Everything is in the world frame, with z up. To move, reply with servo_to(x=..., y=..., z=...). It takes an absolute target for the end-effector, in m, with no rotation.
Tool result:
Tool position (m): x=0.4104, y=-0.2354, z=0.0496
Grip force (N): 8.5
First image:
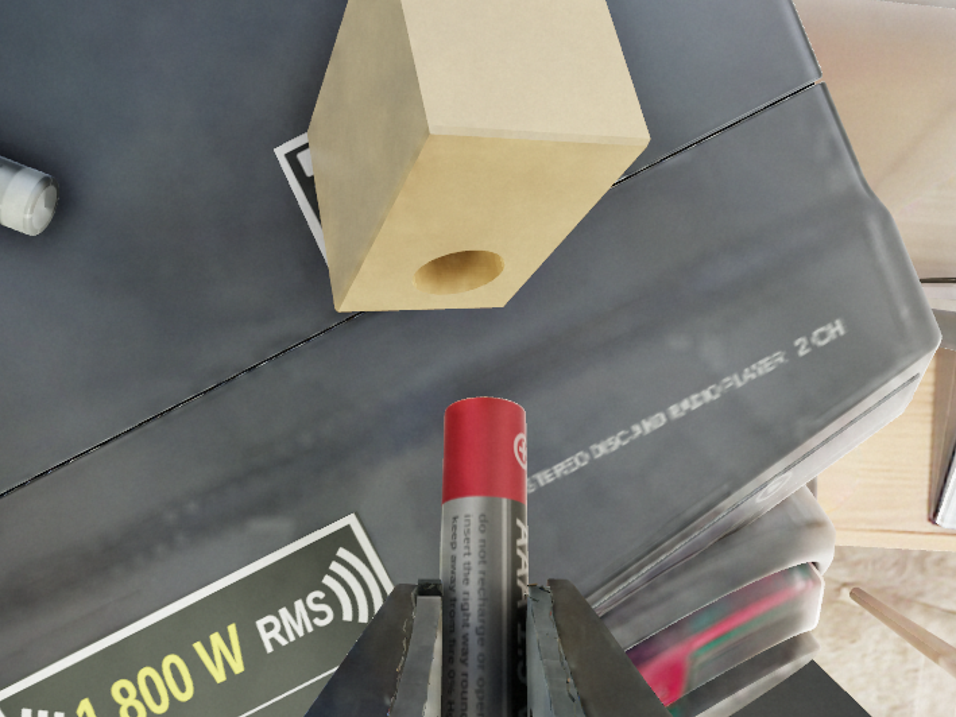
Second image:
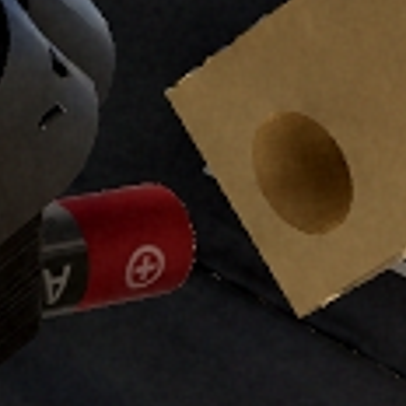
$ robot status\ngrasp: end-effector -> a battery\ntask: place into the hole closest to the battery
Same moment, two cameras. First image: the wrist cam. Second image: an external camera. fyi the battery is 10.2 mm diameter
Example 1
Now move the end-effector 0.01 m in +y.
servo_to(x=0.4104, y=-0.2254, z=0.0496)
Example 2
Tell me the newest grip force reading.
8.5 N
